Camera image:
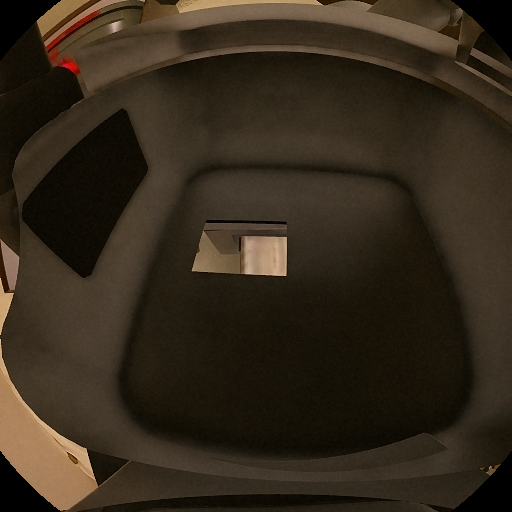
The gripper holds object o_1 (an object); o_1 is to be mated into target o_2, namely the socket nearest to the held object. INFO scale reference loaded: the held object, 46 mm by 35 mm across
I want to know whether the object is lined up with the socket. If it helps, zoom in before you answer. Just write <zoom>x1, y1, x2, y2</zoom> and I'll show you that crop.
<zoom>190, 170, 330, 310</zoom>
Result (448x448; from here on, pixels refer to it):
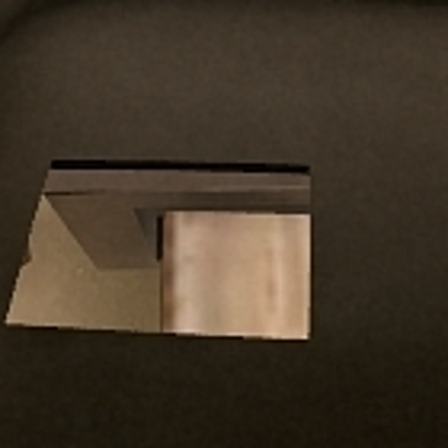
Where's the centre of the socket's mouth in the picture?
[250, 235]
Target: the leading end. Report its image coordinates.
[265, 242]
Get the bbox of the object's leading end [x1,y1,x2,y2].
[161, 211, 387, 266]
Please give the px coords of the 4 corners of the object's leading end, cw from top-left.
[165, 211], [387, 217], [343, 266], [161, 263]
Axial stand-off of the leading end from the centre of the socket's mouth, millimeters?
2.7 mm
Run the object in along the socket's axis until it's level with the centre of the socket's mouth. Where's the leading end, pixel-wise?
[265, 230]
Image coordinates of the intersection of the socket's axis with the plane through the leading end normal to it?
[250, 246]
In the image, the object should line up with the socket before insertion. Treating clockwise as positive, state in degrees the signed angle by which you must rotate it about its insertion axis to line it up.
-8.2°
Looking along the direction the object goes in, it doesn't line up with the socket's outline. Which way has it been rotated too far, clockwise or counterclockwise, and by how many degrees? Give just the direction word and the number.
clockwise 8.2
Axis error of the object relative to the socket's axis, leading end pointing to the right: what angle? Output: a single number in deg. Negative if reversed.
-0.7
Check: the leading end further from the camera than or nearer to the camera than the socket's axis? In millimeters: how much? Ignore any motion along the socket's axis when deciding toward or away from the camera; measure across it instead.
Unclear from this view: somewhere between 10.0 mm nearer and 0.0 mm. A closer look or another angle would help.
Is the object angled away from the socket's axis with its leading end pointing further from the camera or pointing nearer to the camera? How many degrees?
0.2° further
